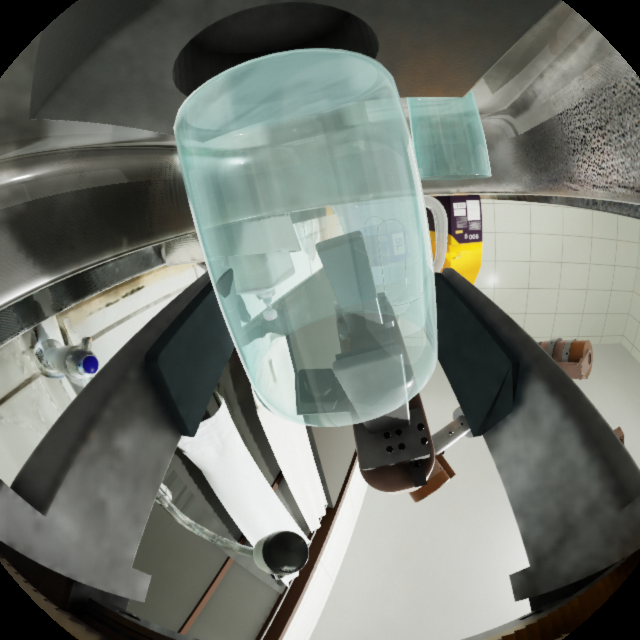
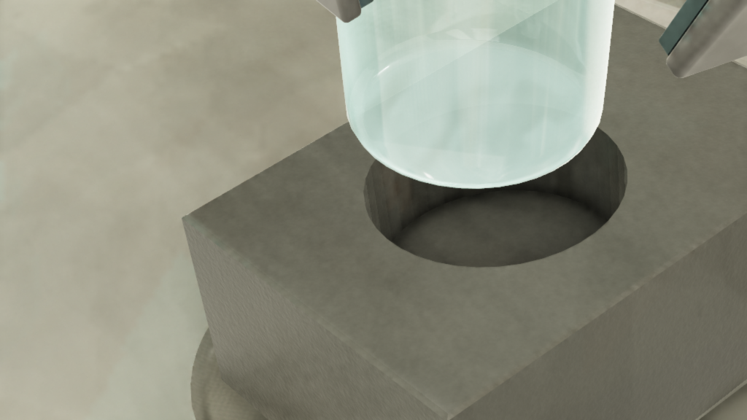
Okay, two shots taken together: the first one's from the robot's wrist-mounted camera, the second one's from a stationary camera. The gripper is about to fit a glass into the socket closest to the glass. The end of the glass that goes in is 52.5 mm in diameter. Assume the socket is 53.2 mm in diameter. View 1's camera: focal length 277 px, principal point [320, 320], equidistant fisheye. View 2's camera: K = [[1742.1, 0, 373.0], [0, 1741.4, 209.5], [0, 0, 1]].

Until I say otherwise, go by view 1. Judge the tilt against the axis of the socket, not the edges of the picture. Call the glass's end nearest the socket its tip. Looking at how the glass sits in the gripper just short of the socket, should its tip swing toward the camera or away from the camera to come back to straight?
Its tip should swing 4° away from the camera.
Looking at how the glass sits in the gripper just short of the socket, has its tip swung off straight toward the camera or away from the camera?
Its tip has swung 4° toward the camera.
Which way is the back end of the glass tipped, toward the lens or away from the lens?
Away from the lens
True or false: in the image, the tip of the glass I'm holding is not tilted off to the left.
False
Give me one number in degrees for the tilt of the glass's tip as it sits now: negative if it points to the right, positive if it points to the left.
+4°
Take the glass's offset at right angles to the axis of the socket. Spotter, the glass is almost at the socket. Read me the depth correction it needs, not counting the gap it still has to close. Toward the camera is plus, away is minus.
-6 mm
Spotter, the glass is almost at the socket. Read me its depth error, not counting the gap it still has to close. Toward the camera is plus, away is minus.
+6 mm
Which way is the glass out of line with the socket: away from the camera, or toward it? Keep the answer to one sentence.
It is out of line toward the camera.
